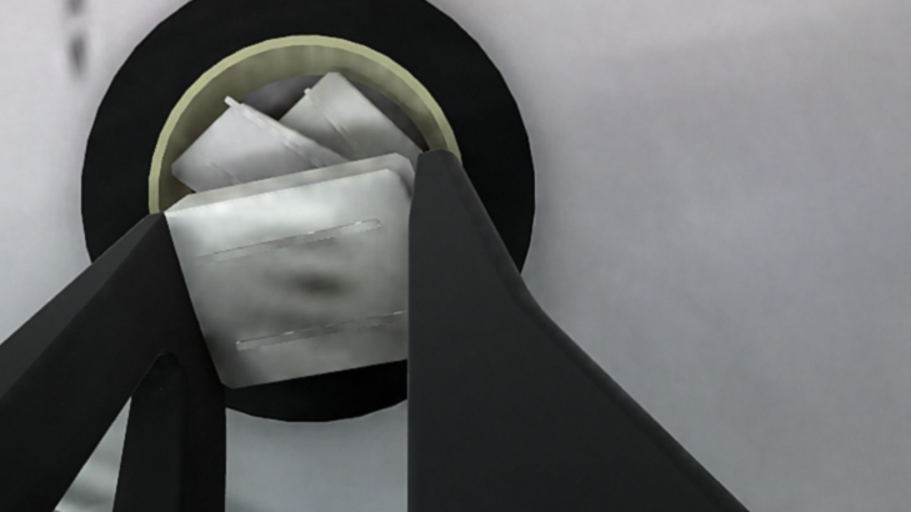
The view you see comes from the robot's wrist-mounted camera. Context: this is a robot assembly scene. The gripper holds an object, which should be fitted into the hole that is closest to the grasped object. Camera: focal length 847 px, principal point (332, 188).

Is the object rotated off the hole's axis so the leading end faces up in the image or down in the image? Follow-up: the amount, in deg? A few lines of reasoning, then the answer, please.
Leading end at (327, 255)
10 mm back along its center line: (309, 286)
If it were straight, that would be at (323, 258)
The difference has a component of 28.9 px down in the image
At about 10.05 px/mm, that's 28.9 / 10.05 = 2.9 mm
Its rear end leans asin(2.9 / 10) = 17° that way, so its leading end points up in the image
Answer: Up, 17°
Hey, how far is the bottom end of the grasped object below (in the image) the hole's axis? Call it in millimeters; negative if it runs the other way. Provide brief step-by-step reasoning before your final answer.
Leading end at (327, 255), hole at (305, 192)
Gap along the axis ≈ 10.8 mm
Pushed straight in, it lands at (331, 252)
Its miss has a component of 60.8 px down in the image
Scale that way ≈ 8.05 px/mm
Offset = 60.8 / 8.05 = 7.6 mm
Answer: 7.6
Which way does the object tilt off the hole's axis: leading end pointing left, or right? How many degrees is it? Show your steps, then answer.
Leading end at (327, 255)
10 mm back along its center line: (309, 286)
If it were straight, that would be at (323, 258)
The difference has a component of 14.0 px left
At about 10.01 px/mm, that's 14.0 / 10.01 = 1.4 mm
Its rear end leans asin(1.4 / 10) = 8° that way, so its leading end points right
Answer: Right, 8°
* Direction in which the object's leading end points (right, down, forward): [0.17, -0.24, 0.95]
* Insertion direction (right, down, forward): [0.04, 0.05, 1.00]
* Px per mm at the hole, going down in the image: 8.0
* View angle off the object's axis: 21°
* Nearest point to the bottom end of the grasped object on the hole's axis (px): (299, 187)
